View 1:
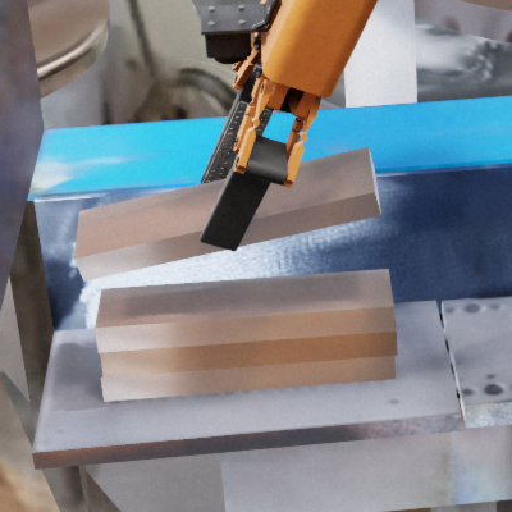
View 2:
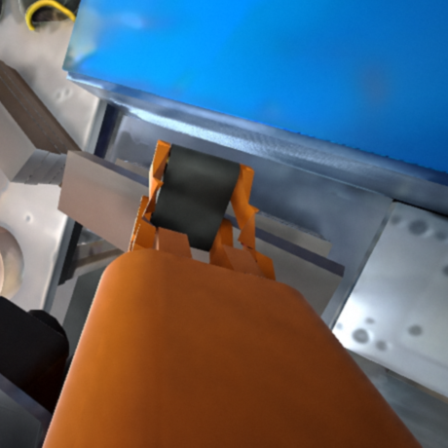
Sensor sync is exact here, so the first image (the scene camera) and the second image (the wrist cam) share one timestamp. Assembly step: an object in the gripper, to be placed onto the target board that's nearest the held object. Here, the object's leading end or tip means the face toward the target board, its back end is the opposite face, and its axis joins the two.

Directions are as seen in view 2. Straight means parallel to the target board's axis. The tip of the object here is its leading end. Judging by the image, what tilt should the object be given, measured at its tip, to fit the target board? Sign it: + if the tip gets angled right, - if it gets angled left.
-13°
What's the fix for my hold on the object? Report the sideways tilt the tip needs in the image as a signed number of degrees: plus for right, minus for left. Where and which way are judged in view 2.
-13°
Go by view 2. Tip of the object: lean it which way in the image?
Left
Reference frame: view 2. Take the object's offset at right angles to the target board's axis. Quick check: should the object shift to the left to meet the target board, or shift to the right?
It should shift to the right.
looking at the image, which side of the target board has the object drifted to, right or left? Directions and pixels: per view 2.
left
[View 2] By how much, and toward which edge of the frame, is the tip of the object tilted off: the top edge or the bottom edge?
5° toward the top edge
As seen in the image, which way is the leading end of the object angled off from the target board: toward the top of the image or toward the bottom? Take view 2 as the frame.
top
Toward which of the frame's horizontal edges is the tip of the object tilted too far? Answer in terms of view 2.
Toward the top edge
